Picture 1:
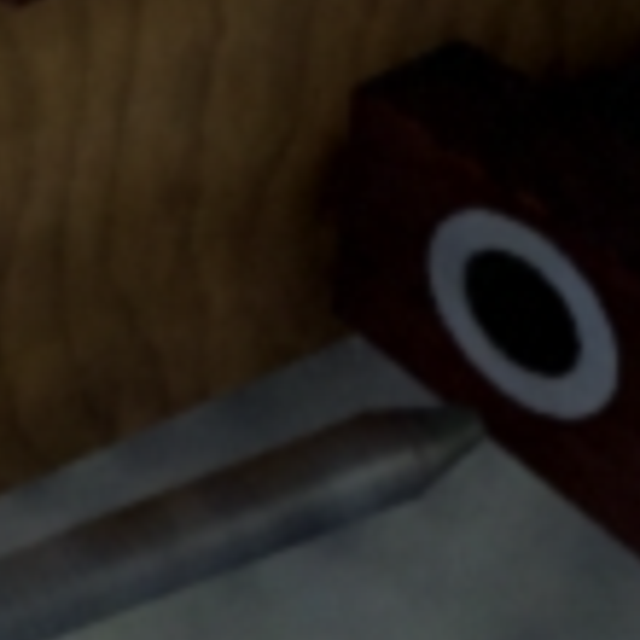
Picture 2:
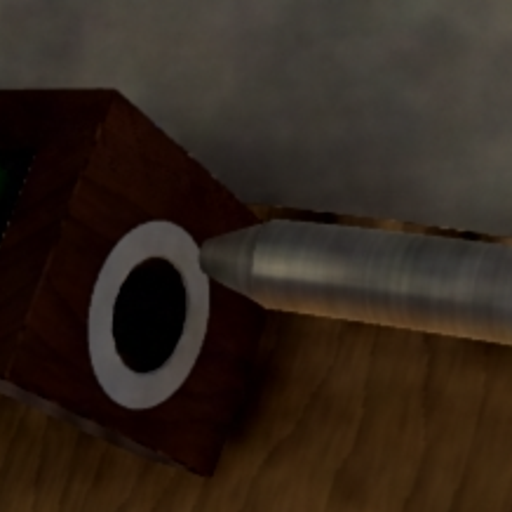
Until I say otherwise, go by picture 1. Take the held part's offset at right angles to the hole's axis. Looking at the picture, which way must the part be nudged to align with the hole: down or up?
Up
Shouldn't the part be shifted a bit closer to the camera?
Yes
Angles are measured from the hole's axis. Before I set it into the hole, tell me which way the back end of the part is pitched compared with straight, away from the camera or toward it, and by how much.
Away from the camera by 6°
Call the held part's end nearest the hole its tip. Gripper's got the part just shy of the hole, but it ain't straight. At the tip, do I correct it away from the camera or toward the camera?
Away
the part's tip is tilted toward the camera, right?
yes
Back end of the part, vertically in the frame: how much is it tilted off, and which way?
3°, up
